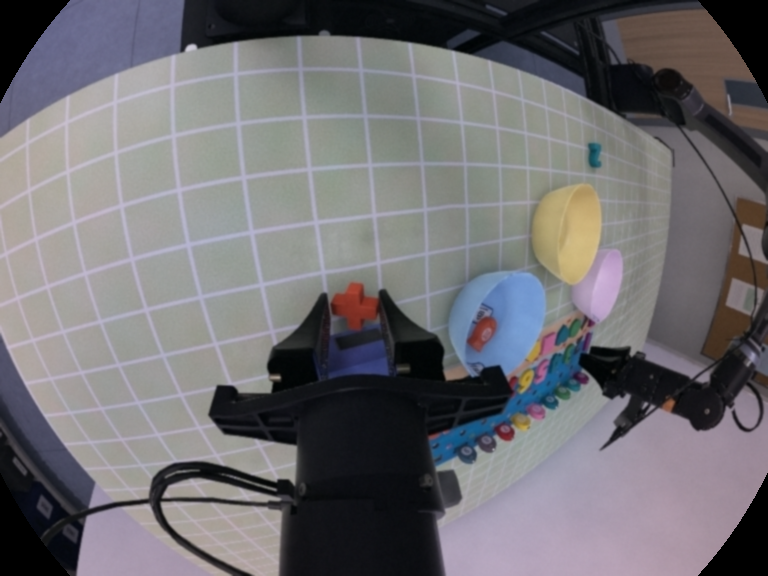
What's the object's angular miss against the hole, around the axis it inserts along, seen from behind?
35.5 degrees clockwise

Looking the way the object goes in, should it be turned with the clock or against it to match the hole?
Against it

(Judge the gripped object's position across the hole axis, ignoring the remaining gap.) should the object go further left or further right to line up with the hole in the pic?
further right

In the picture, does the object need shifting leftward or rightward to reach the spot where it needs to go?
It needs shifting rightward.

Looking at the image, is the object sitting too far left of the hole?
Yes

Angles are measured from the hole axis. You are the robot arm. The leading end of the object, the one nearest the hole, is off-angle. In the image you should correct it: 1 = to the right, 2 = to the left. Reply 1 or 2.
2

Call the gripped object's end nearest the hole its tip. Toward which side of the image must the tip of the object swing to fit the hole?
Left

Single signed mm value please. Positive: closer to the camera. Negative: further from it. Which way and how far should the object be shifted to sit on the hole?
6.7

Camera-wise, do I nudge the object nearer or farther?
nearer

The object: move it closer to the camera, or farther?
Closer

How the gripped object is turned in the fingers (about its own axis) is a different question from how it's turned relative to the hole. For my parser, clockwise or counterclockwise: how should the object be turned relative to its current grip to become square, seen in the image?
counterclockwise

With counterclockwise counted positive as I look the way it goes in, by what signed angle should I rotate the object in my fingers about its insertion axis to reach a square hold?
17.5°
